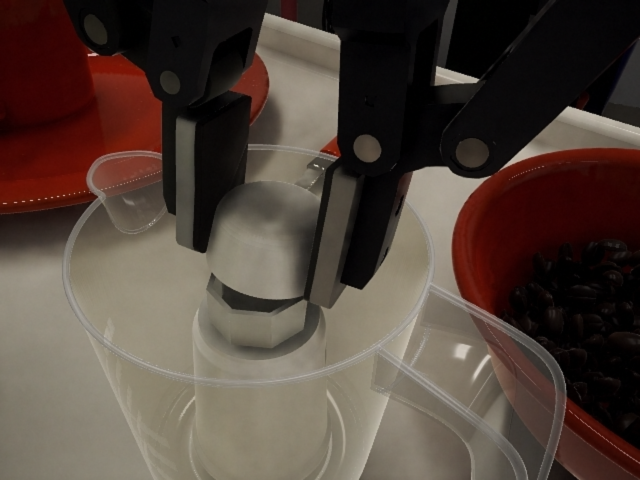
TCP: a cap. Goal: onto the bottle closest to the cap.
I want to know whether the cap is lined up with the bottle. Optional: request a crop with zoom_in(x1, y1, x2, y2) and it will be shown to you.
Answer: zoom_in(150, 130, 380, 360)
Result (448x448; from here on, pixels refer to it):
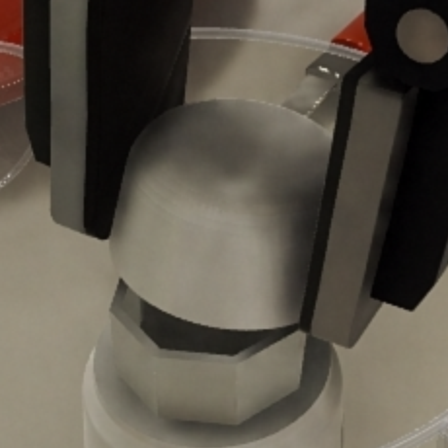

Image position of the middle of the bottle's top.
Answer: [211, 291]

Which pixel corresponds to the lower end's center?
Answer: [232, 247]

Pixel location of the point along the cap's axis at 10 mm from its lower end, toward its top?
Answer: [241, 186]

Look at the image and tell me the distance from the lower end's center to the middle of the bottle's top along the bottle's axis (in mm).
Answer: 3

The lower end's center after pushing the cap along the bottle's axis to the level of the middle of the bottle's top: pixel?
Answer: [232, 263]

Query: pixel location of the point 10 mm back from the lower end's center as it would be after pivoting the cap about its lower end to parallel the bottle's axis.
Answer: [232, 188]

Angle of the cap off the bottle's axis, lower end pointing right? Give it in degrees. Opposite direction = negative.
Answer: -7

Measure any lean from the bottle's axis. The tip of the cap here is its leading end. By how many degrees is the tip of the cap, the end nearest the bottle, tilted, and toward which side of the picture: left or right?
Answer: 7° to the left

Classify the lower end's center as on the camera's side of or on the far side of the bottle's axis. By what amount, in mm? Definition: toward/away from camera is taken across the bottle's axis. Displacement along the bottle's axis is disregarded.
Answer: 5 mm to the far side

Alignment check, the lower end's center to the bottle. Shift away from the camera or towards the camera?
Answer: towards

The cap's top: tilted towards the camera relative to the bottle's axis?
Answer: no

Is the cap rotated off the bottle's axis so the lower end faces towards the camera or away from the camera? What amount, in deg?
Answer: 3° towards

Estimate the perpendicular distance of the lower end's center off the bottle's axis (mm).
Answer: 6

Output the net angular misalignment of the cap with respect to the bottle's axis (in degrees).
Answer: 8
